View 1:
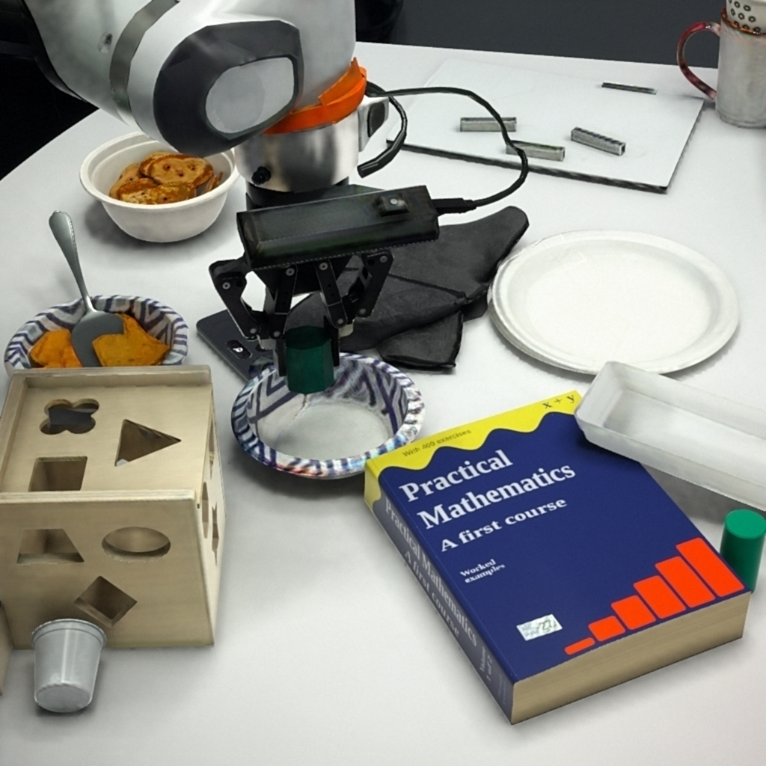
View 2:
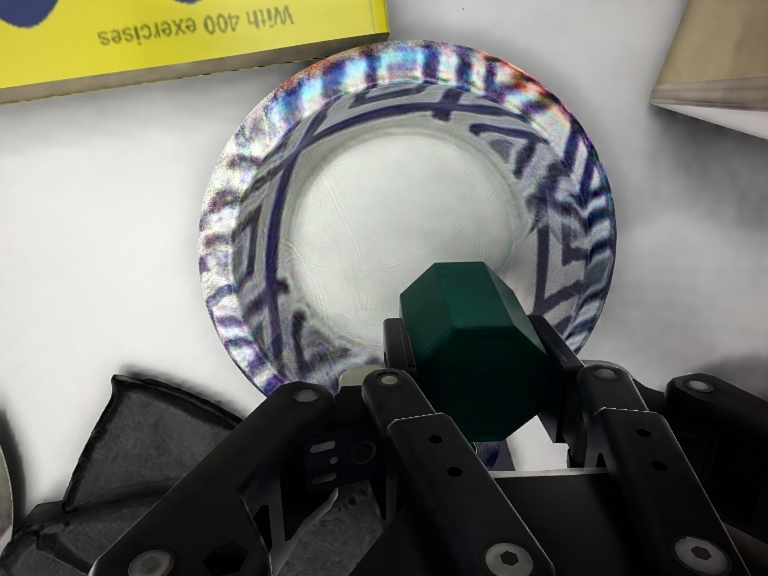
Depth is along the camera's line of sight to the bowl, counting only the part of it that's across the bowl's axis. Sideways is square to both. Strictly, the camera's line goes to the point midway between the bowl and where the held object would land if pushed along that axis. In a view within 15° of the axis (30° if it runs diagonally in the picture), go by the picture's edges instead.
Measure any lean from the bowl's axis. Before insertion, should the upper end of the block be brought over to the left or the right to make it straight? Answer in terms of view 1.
right
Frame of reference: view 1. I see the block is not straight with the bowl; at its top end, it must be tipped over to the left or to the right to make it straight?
It must be tipped to the right.
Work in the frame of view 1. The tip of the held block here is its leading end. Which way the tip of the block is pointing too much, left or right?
It points too much to the right.
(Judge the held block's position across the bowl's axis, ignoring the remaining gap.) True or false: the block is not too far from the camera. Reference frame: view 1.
False
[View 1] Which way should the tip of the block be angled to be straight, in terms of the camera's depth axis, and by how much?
Away from the camera, 8.2°
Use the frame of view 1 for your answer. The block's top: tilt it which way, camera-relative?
Toward the camera.
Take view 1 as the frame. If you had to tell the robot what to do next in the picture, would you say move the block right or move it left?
I'd say move it right.
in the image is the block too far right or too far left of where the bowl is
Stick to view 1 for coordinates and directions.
too far left
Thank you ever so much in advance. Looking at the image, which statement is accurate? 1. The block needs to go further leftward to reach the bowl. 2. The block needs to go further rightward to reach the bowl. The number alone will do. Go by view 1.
2
